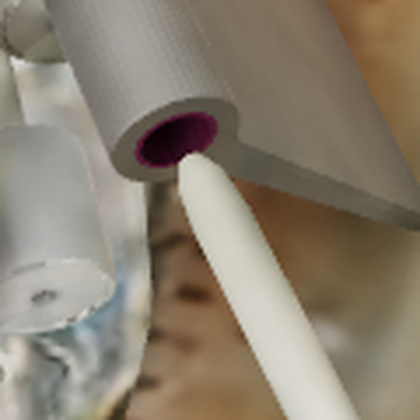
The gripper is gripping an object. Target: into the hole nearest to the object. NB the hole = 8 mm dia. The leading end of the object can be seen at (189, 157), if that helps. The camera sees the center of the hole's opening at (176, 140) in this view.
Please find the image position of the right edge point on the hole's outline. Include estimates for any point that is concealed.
(211, 124)
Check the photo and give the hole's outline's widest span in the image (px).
77 px
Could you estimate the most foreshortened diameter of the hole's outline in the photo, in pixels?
40 px
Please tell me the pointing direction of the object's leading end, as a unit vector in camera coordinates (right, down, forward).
[-0.40, -0.81, 0.43]
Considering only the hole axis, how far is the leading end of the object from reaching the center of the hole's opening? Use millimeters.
6 mm
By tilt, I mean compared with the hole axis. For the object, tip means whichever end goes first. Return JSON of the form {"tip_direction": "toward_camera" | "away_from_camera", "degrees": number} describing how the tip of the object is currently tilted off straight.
{"tip_direction": "toward_camera", "degrees": 3}
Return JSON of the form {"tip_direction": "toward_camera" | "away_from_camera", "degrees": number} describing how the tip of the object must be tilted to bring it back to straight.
{"tip_direction": "away_from_camera", "degrees": 3}
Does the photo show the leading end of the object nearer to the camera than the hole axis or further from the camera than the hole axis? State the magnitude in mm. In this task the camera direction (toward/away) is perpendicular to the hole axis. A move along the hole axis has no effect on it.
Nearer, 6 mm
